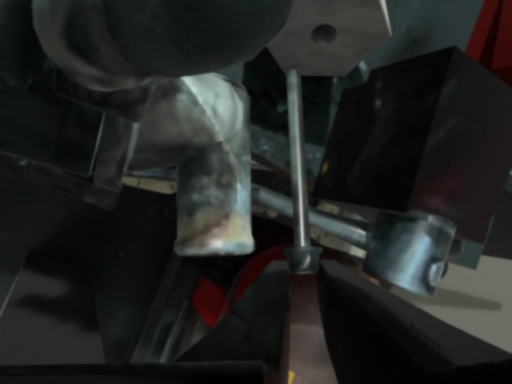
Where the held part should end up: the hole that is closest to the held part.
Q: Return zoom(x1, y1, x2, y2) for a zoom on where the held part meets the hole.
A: zoom(190, 0, 400, 210)
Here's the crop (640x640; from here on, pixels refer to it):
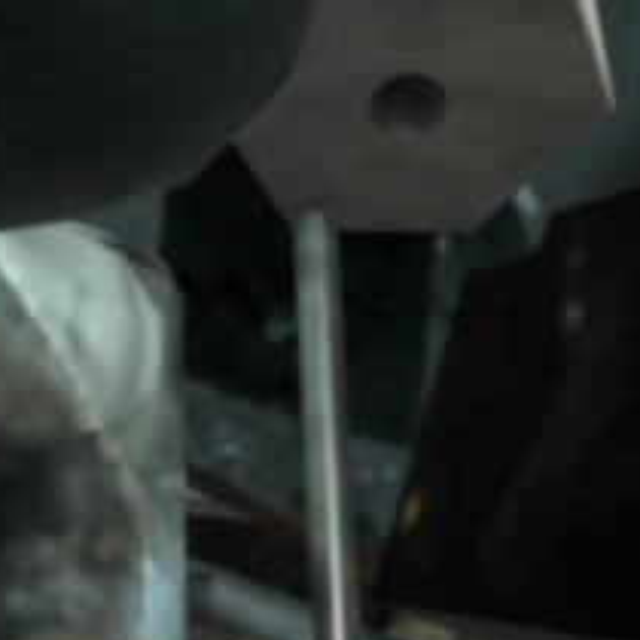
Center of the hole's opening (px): (408, 105)
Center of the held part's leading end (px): (314, 220)
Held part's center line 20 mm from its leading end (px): (324, 401)
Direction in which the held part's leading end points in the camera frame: [-0.02, -0.96, 0.28]
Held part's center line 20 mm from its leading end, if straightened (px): (319, 382)
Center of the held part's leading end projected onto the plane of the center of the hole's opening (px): (310, 86)

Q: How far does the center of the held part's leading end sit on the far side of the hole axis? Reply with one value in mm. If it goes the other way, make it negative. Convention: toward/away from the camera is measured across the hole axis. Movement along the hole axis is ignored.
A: -4.2

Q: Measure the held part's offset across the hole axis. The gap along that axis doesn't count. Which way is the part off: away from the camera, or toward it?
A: toward

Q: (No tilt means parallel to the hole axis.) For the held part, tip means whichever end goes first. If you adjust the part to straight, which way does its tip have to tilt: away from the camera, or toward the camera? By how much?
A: Away from the camera, 10 degrees

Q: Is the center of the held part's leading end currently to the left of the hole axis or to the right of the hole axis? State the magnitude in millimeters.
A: 10.3 mm left

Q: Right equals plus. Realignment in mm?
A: 10.3 mm
